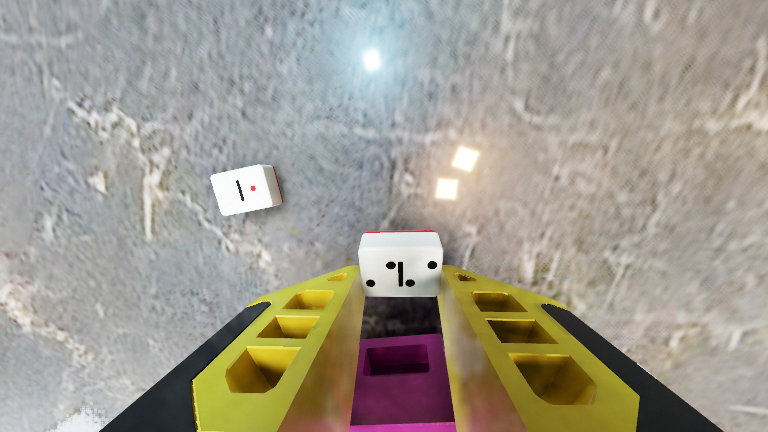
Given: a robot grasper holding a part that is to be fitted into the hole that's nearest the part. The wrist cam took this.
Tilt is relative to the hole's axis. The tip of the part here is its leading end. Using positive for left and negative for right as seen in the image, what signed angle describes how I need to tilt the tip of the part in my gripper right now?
-6°
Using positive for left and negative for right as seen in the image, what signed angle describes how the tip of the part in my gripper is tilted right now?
6°
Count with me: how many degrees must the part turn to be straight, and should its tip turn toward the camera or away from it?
4 degrees, toward the camera.
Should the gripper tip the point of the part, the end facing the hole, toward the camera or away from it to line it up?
Toward the camera
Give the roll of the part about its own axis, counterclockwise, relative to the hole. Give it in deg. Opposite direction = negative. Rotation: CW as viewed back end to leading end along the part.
0
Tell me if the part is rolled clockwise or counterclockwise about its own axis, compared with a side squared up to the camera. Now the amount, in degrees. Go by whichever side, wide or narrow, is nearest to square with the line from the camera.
0°
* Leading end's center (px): (400, 285)
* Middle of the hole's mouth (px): (395, 359)
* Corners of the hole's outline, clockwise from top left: (366, 348), (426, 343), (429, 372), (362, 376)
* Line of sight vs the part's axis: 49°
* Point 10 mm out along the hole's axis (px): (392, 343)
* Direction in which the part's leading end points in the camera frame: [0.05, 0.91, 0.42]
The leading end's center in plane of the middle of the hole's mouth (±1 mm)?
No
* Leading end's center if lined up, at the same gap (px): (380, 287)
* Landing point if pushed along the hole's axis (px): (413, 358)
